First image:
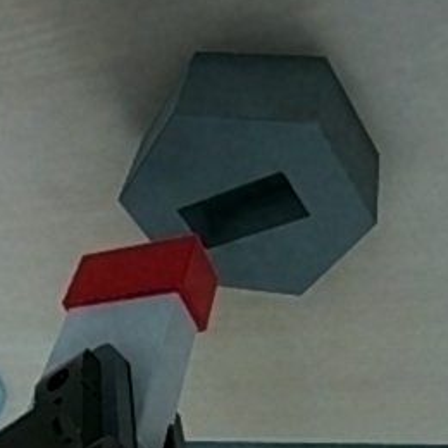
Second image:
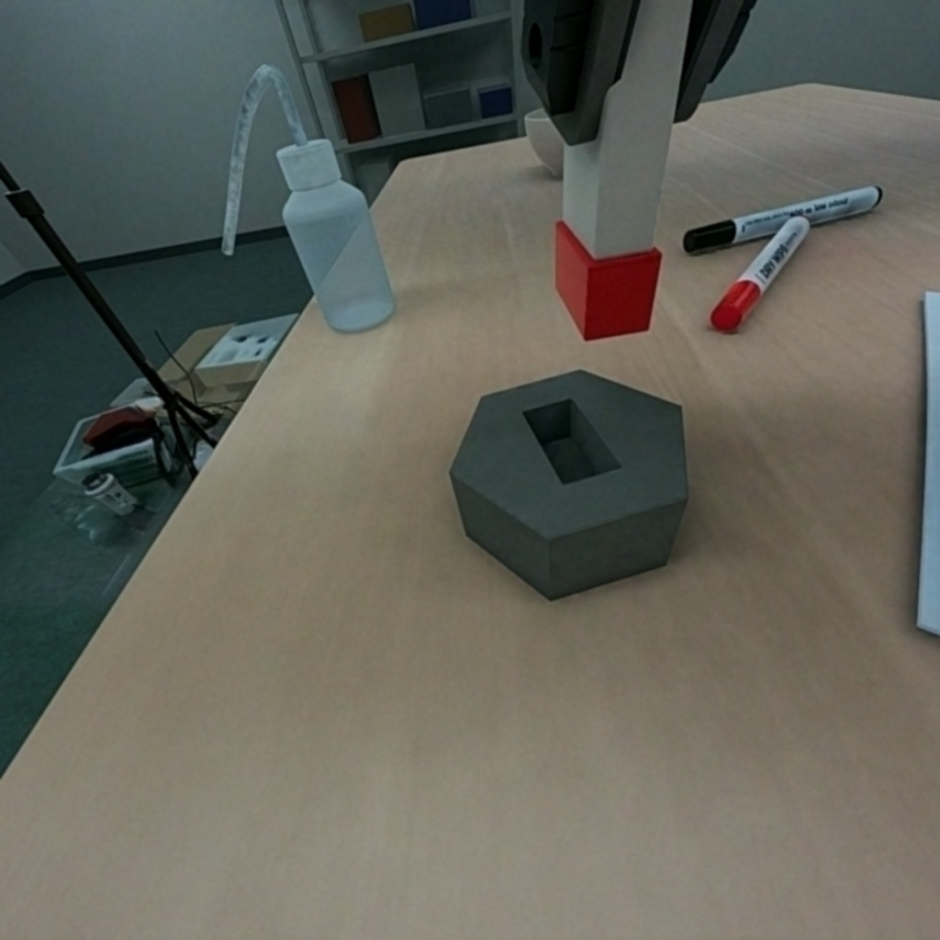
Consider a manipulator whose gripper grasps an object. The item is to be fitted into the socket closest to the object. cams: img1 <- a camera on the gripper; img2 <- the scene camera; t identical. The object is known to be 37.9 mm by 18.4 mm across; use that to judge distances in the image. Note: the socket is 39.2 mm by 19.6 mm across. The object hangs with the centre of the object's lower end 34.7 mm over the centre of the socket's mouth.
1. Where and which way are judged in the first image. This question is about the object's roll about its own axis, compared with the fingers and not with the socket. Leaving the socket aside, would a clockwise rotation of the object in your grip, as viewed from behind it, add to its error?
Yes

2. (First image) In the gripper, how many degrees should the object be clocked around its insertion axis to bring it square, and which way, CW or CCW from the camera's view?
12.6° CCW

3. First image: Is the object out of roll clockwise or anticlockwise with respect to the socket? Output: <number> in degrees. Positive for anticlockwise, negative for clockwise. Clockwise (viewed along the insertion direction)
-9.3

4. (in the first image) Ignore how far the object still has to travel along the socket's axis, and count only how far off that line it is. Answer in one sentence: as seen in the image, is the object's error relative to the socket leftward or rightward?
Its error is leftward.

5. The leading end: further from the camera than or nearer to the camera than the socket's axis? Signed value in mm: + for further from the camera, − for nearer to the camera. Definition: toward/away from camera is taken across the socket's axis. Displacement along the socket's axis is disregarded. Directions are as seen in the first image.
-0.9

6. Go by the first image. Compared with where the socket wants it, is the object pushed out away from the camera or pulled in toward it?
Pulled in

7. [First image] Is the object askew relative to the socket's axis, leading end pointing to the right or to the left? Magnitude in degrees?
Right, 0.3 degrees
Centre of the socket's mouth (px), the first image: [241, 212]
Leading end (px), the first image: [149, 266]
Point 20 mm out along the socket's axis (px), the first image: [232, 254]
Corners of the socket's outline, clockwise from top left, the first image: [175, 209], [282, 170], [311, 216], [206, 250]
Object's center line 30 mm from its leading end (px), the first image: [124, 342]
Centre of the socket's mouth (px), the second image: [567, 437]
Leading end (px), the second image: [597, 308]
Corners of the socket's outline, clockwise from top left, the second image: [521, 412], [571, 398], [622, 467], [562, 485]
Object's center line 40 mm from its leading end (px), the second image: [609, 149]
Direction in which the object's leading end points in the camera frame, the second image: [0.14, 0.69, 0.71]
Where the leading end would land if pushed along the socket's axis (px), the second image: [591, 398]
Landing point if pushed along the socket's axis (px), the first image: [173, 192]

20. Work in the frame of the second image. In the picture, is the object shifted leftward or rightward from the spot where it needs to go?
It's shifted rightward.

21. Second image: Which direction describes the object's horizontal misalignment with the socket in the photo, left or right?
Right
